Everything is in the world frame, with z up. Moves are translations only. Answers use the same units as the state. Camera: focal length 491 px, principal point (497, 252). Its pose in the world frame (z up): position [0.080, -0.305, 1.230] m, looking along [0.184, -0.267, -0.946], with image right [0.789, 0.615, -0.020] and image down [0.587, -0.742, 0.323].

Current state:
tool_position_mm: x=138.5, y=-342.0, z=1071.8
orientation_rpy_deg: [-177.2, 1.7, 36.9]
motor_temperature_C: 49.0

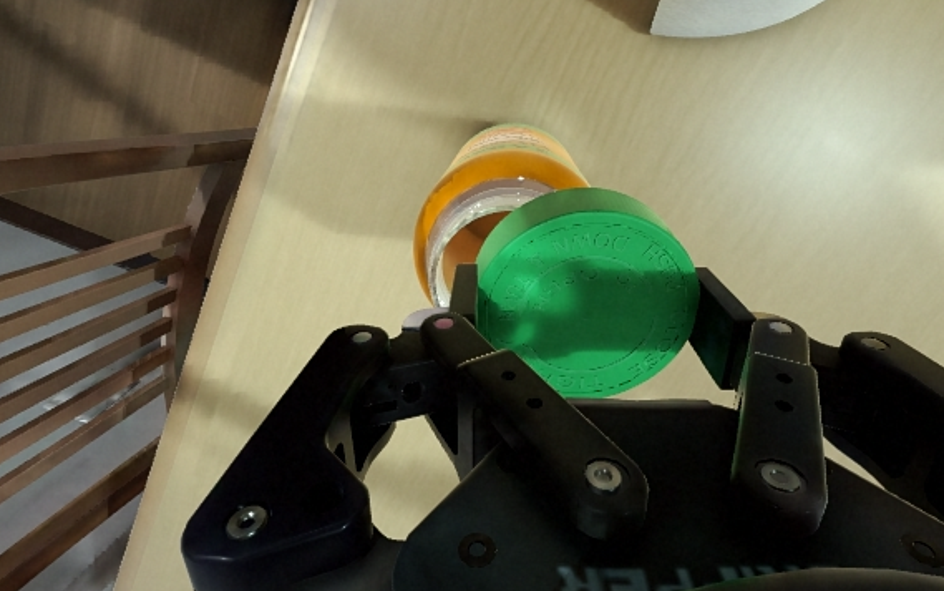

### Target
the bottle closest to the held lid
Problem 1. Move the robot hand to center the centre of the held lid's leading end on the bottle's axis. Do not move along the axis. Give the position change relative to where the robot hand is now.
x=-12.6, y=-18.9, z=0.0
